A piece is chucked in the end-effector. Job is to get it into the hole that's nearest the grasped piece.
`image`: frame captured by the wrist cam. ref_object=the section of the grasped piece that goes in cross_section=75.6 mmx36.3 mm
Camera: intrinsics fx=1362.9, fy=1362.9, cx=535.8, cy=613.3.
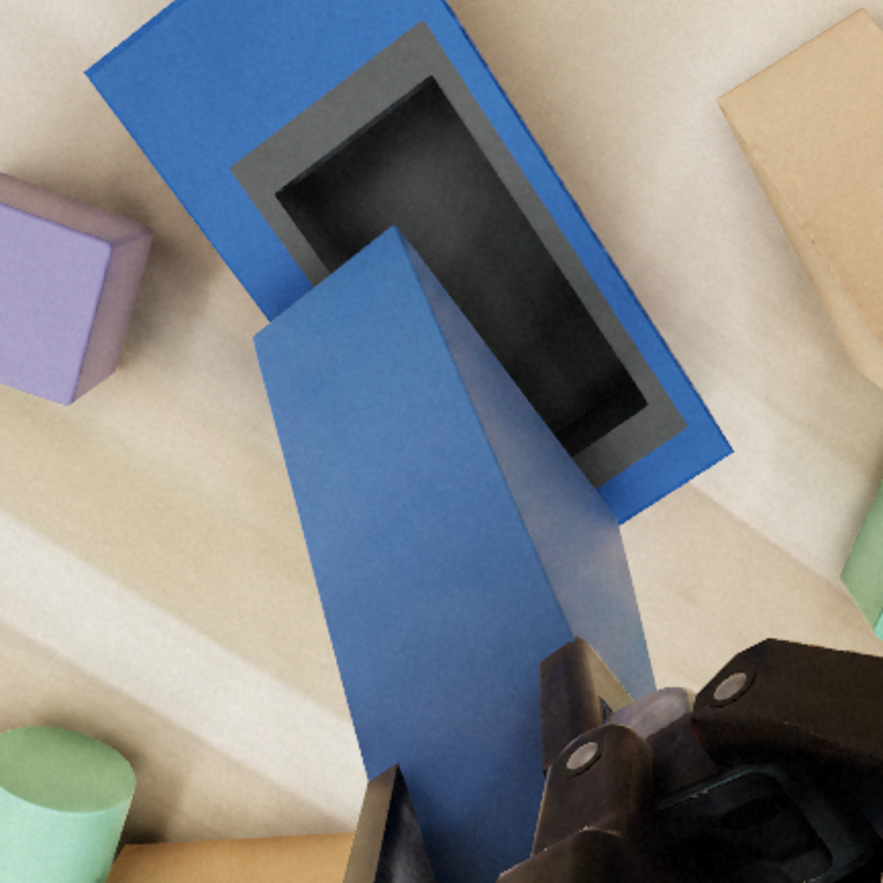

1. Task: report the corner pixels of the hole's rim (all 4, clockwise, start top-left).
[272, 192], [432, 74], [650, 406], [498, 507]
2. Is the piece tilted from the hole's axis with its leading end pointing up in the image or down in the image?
Up
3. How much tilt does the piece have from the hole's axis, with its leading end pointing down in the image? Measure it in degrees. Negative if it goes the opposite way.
-3
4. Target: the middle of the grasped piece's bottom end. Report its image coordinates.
[441, 430]
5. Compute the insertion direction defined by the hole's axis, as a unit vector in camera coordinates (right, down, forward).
[-0.01, -0.36, 0.93]
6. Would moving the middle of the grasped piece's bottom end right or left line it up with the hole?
Right
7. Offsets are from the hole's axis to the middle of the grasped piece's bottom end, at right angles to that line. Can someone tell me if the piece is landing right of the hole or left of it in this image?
It's landing left of it.
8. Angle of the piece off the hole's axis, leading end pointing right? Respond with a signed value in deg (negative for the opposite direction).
-1
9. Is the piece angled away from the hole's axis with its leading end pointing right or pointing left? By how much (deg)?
Left, 1°
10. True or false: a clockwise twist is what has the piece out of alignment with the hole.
False
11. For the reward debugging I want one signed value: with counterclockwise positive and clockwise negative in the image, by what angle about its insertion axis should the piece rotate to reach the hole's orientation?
-2°
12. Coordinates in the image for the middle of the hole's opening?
[467, 303]
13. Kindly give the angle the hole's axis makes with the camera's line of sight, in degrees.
8°
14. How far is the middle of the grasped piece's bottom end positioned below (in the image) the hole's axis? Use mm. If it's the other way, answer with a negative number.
24.6
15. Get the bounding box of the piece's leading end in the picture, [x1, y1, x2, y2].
[250, 223, 618, 614]
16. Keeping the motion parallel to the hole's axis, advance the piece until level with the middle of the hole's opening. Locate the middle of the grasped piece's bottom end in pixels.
[442, 423]
